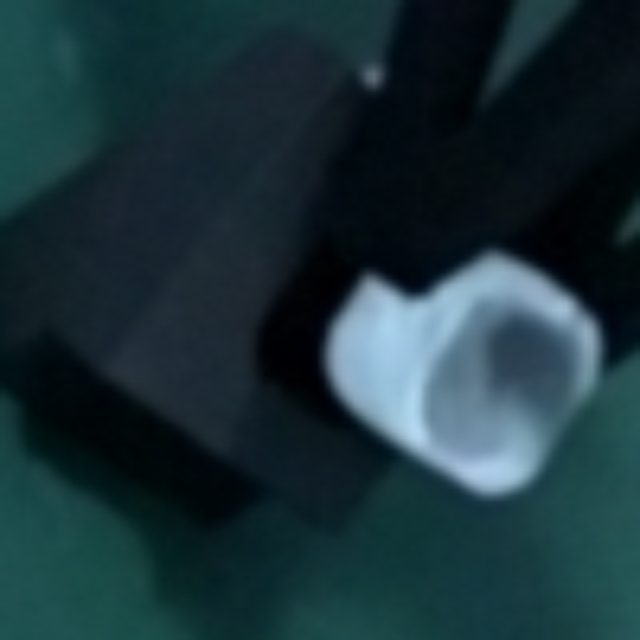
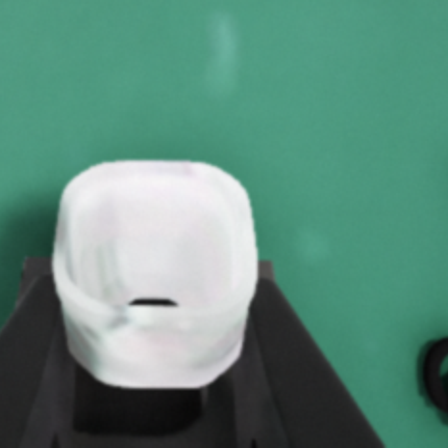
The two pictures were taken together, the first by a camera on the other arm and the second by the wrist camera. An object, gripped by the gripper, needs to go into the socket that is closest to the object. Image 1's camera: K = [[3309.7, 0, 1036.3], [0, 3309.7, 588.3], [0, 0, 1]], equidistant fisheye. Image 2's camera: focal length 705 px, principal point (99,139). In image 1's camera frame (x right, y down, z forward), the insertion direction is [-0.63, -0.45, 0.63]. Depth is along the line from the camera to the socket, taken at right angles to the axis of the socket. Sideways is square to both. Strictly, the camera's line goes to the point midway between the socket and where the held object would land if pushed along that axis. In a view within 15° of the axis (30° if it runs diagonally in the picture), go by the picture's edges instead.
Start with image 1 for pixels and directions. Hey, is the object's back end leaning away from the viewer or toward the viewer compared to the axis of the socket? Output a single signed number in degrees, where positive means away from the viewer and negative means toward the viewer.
0
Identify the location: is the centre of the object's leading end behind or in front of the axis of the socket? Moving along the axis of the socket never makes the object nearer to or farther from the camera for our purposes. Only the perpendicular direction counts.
in front
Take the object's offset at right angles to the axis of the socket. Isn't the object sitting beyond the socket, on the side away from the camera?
No
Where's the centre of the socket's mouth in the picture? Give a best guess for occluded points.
(355,325)
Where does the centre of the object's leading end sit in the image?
(405,330)
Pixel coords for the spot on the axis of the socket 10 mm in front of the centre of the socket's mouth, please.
(404,364)
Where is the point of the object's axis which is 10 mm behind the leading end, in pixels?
(464,360)
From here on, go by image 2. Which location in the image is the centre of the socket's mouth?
(126,362)
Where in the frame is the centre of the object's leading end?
(153,323)
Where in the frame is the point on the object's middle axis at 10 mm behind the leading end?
(153,270)
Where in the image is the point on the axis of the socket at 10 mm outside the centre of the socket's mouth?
(125,309)
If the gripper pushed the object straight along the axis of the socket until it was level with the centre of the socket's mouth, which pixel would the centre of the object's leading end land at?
(152,381)
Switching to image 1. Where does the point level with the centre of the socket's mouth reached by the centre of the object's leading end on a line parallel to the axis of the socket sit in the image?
(351,287)
